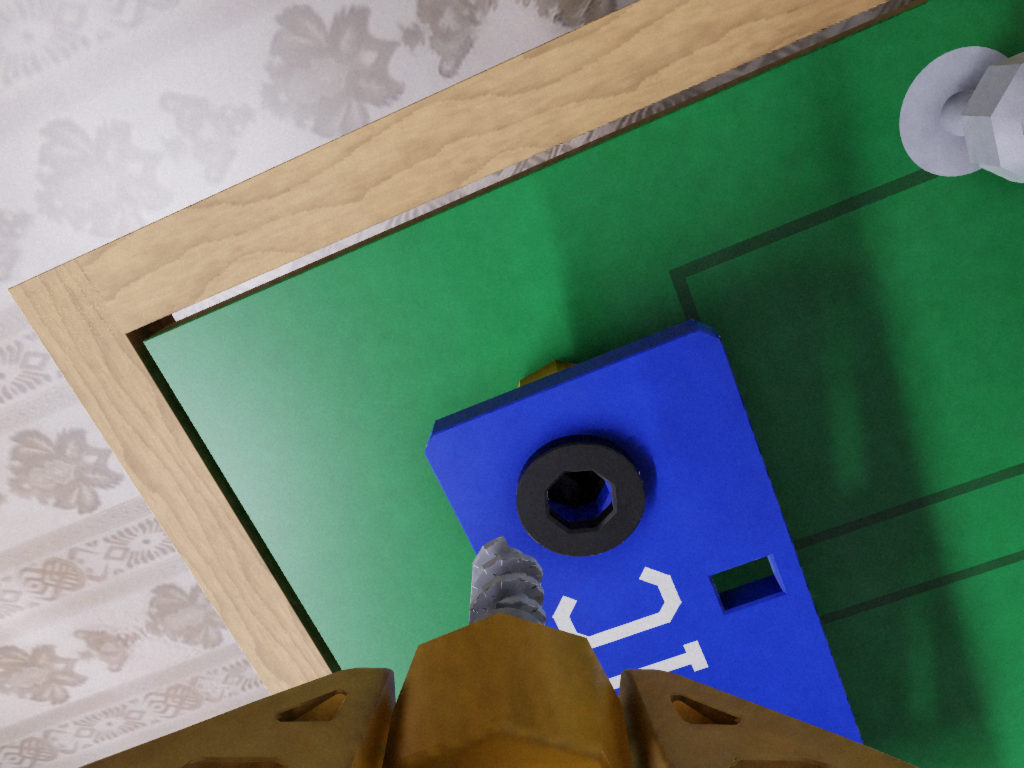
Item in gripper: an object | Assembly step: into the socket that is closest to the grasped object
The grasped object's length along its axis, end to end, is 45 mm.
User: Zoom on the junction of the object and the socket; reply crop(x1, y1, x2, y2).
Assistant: crop(300, 238, 830, 768)
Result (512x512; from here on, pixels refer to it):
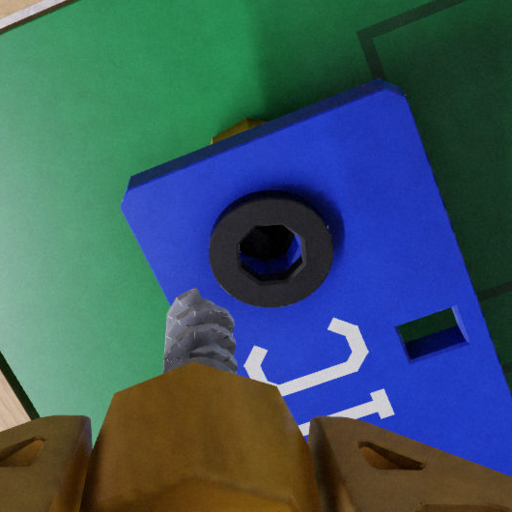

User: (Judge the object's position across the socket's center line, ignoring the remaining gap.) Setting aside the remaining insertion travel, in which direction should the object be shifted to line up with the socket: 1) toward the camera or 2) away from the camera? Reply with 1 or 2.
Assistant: 2

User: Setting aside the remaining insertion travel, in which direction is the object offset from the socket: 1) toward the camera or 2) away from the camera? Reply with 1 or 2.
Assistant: 1

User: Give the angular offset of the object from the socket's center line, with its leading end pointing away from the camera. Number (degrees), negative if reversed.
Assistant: -1

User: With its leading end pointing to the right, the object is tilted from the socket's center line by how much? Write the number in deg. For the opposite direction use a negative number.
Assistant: -1

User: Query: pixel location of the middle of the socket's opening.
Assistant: [271, 254]

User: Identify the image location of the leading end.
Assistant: [199, 314]

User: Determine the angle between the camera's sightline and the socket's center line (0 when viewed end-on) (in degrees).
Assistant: 29

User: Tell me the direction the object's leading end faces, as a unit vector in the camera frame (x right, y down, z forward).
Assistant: [0.00, -0.35, 0.94]

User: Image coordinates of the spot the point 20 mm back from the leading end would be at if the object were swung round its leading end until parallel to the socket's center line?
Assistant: [197, 401]

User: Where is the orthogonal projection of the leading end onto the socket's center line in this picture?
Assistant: [284, 346]

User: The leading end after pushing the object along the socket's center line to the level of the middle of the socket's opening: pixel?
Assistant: [202, 227]

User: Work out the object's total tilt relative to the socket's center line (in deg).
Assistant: 1
